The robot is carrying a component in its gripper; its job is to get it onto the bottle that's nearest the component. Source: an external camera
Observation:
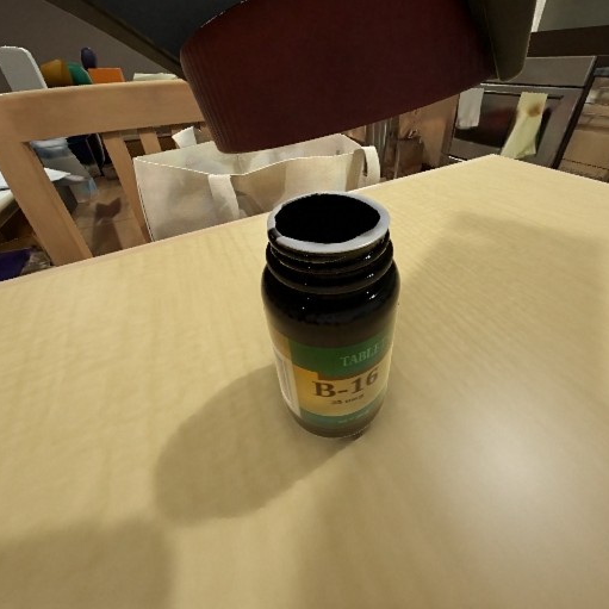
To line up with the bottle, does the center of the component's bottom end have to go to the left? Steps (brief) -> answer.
Lower end at [347, 106], bottle at [328, 215]
Gap along the axis ≈ 32.7 mm
Pushed straight on, it lands at [346, 270]
Its miss has a component of 16.7 px to the right
Scale that way ≈ 3.89 px/mm
Offset = 16.7 / 3.89 = 4.3 mm
Answer: yes
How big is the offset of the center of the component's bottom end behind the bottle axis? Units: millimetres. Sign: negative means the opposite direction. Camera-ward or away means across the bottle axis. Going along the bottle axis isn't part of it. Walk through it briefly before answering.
Lower end at [347, 106], bottle at [328, 215]
Gap along the axis ≈ 32.7 mm
Pushed straight on, it lands at [346, 270]
Its miss has a component of 54.4 px toward the viewer
Scale that way ≈ 2.14 px/mm
Offset = 54.4 / 2.14 = 25.4 mm
Answer: -25.4
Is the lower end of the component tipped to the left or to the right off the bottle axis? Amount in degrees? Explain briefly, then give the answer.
Lower end at [347, 106]
10 mm back along its center line: [330, 30]
If it were straight, that would be at [348, 27]
The difference has a component of 18.1 px to the left
At about 7.29 px/mm, that's 18.1 / 7.29 = 2.5 mm
Its upper end leans asin(2.5 / 10) = 14° that way, so its lower end points to the right
Answer: 14° right
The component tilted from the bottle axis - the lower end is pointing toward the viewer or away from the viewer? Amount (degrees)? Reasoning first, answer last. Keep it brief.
If it were straight, the component would be seen about 83° from end-on
It's seen about 85° from end-on
Its upper end leans 85 - 83 = 2° away from the viewer, so its lower end points toward the viewer
Answer: 2° toward
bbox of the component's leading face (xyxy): [218, 66, 500, 154]
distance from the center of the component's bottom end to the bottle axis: 25.7 mm
